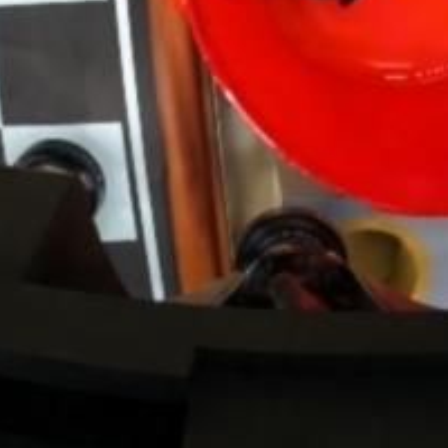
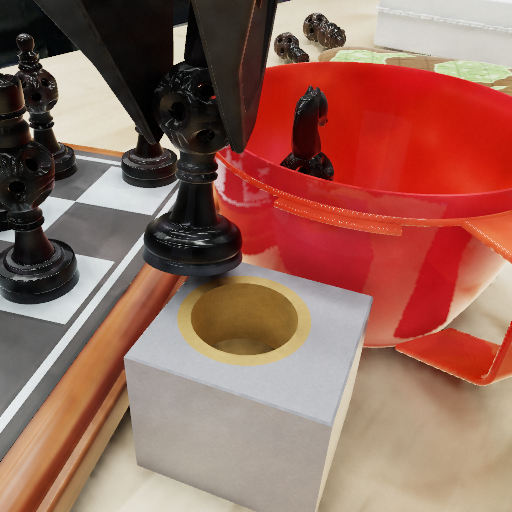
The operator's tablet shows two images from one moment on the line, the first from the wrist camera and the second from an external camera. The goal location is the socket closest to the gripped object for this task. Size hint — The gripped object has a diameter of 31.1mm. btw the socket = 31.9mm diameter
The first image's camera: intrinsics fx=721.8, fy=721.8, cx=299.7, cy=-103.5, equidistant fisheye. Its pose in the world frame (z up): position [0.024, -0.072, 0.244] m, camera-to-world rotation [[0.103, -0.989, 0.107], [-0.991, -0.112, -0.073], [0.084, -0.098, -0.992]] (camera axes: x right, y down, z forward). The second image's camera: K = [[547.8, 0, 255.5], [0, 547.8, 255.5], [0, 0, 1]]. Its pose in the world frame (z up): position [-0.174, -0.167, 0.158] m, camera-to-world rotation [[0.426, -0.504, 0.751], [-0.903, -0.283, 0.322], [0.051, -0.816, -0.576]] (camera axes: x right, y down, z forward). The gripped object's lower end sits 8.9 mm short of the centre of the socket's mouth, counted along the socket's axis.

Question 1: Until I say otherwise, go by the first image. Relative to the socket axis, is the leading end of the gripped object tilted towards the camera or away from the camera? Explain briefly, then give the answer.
Leading end at (291, 260)
30 mm back along its center line: (295, 285)
If it were straight, that would be at (300, 309)
The difference has a component of 22.9 px towards the camera
At about 3.73 px/mm, that's 22.9 / 3.73 = 6.1 mm
Its back end leans asin(6.1 / 30) = 12° that way, so its leading end points away from the camera
Final answer: Away

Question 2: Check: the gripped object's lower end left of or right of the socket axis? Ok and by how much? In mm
17.9 mm left

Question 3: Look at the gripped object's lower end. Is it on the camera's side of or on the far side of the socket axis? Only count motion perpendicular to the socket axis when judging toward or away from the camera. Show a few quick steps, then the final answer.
The first image: leading end at (291, 260), socket at (364, 279)
The second image: leading end at (193, 256), socket at (244, 316)
Let g be the gap along the axis, d the offset away from the first image's camera, and s the offset to the right in the first image
s ≈ -17.9 mm
In the first image it looks -12.0 mm out along the axis: 0.45 g + 0.89 d + 0.08 s = -12.0
In the second image it looks 17.9 mm out along the axis: 0.75 g - 0.66 d - 0.03 s = 17.9
Solving: g = 8.8 mm, d = -16.3 mm
Final answer: Camera's side
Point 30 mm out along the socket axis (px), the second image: (249, 231)
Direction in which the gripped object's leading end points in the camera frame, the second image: [-0.08, 0.91, 0.40]
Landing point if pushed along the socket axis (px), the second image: (193, 278)
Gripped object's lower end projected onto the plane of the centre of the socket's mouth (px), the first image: (288, 248)
